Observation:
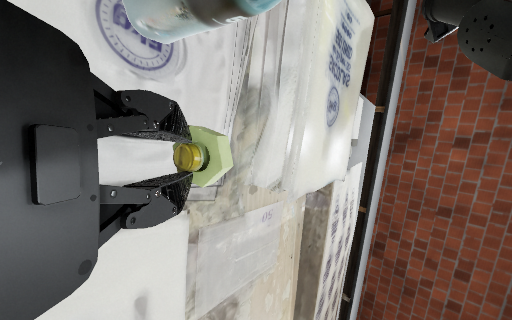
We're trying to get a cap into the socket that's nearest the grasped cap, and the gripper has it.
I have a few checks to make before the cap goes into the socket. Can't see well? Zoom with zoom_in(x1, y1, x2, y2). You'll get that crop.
zoom_in(150, 110, 250, 210)
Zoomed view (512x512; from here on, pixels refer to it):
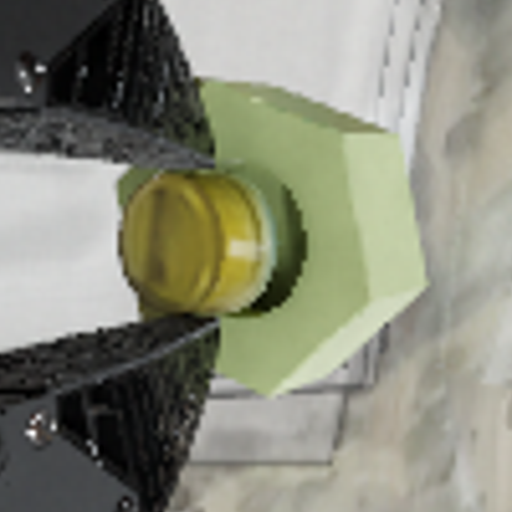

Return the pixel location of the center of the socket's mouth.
(236, 239)

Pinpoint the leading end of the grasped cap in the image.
(220, 242)

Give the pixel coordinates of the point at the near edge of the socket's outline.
(304, 230)

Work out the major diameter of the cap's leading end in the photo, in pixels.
143 px

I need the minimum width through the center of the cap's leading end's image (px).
110 px

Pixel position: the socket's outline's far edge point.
(172, 248)

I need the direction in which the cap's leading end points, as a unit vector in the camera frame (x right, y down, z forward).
[0.42, -0.03, 0.91]

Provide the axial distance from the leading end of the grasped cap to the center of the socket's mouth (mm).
2.9 mm

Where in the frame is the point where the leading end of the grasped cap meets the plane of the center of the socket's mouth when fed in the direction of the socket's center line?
(229, 241)
